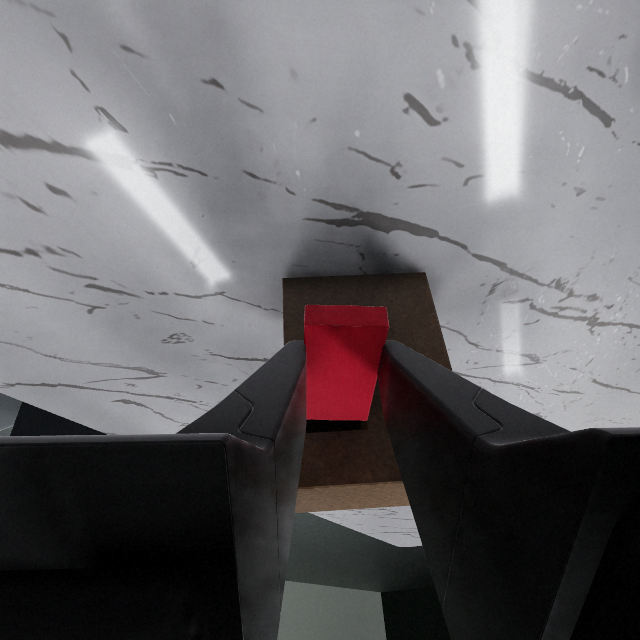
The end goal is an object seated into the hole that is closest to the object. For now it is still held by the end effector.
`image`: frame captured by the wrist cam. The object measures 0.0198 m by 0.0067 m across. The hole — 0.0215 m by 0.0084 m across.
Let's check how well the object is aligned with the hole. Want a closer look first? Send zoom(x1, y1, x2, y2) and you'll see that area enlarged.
zoom(220, 300, 400, 480)
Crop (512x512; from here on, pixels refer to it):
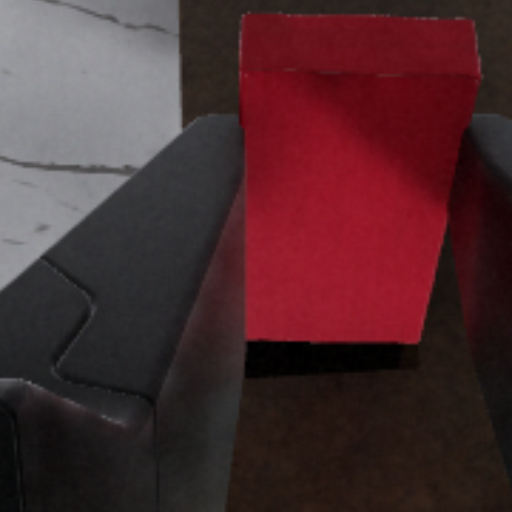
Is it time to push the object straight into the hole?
Not yet. Swing the object's tail end 6.3° toward the camera, pivoting on its leading end. Roll it 4.0° counterclockwise, as seen from its tail end. Move the object 2.3 mm away from the camera. Then slide it straight in.
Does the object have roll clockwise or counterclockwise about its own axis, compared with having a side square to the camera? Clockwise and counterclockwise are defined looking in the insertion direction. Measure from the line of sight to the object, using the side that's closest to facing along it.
Counterclockwise
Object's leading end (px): (327, 316)
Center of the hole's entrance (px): (324, 339)
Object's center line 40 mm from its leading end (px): (356, 71)
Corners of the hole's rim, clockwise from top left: (231, 310), (412, 300), (421, 368), (234, 379)
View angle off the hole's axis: 23.3°
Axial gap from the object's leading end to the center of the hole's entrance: 11.4 mm
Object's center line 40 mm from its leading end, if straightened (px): (346, 113)
